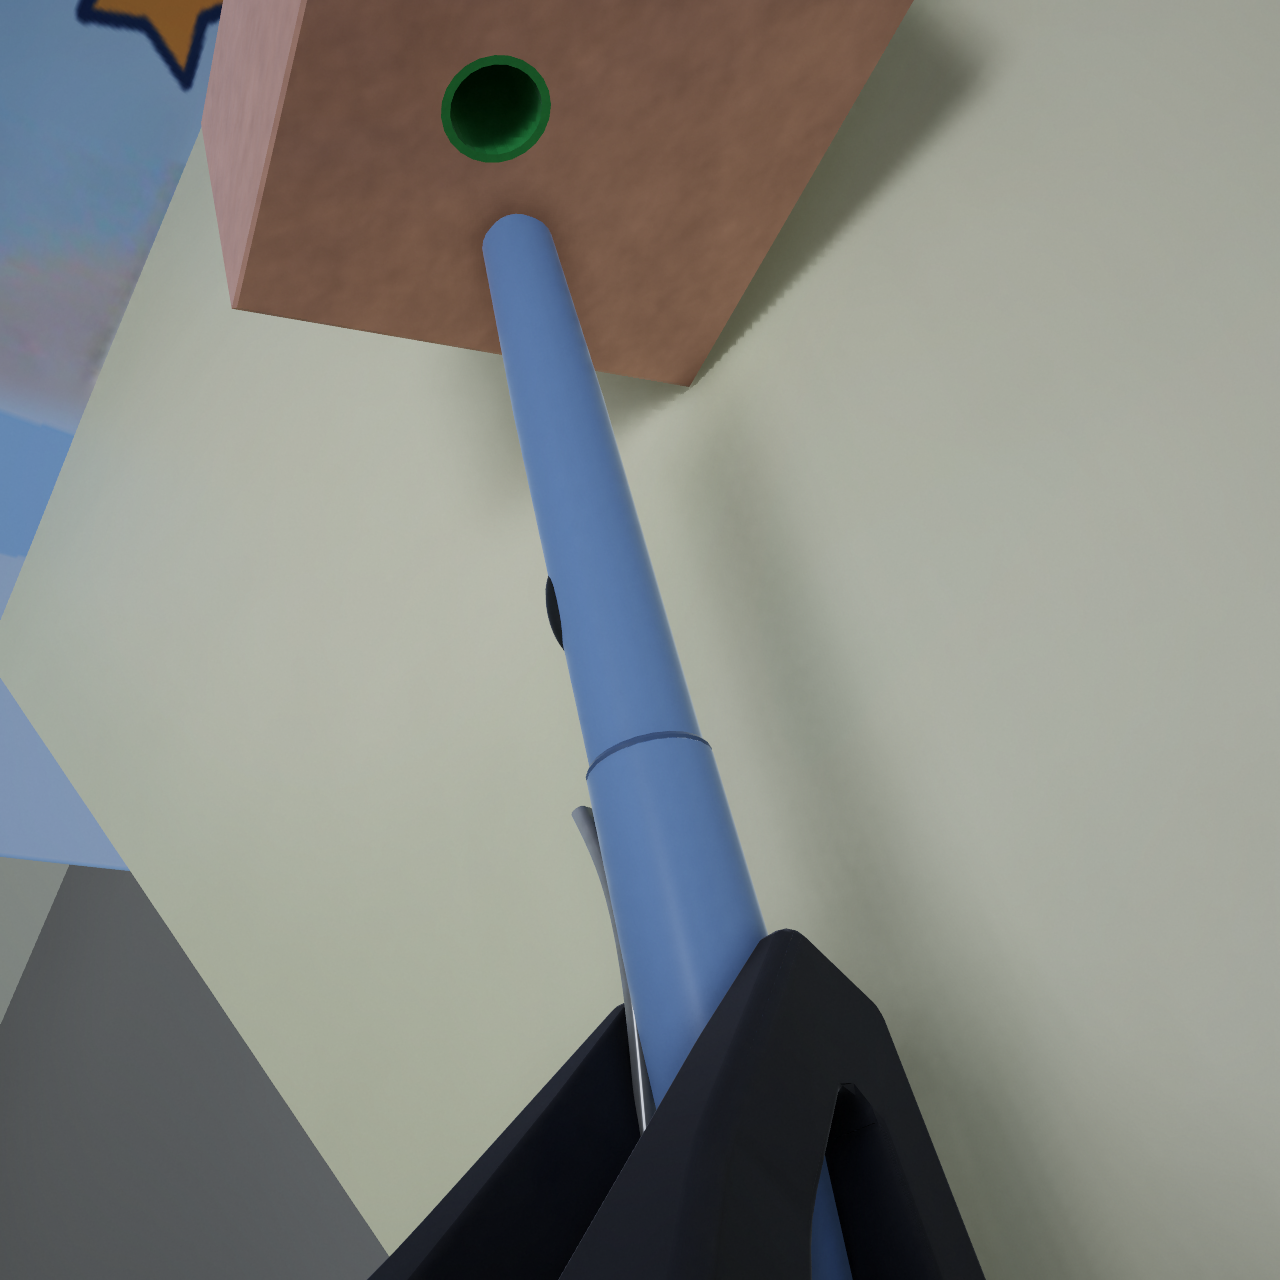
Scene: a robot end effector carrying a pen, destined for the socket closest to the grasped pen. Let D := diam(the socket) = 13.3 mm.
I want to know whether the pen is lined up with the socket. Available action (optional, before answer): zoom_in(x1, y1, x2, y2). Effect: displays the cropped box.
zoom_in(320, 0, 780, 460)
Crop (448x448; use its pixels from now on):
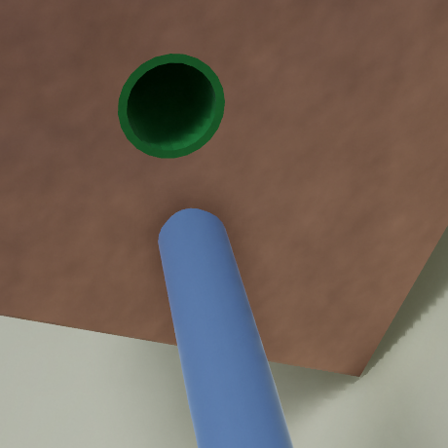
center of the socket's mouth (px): [171, 108]
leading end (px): [190, 230]
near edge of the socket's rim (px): [155, 66]
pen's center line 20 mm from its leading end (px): [214, 325]
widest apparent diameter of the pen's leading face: 65 px
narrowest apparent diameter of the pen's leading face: 54 px
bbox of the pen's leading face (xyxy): [158, 202, 222, 257]
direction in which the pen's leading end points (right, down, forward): [-0.22, -0.82, 0.52]
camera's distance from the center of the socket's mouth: 18.2 cm
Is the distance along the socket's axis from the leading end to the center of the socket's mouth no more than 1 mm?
no
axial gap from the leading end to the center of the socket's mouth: 16.0 mm
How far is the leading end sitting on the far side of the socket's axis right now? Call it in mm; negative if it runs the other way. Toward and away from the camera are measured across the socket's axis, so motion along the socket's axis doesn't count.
8.6
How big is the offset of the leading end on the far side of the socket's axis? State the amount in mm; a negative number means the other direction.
8.6
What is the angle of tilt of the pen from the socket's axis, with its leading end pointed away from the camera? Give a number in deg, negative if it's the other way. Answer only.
-1
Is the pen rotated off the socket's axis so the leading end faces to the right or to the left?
right
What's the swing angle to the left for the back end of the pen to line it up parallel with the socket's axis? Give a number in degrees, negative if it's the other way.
-5
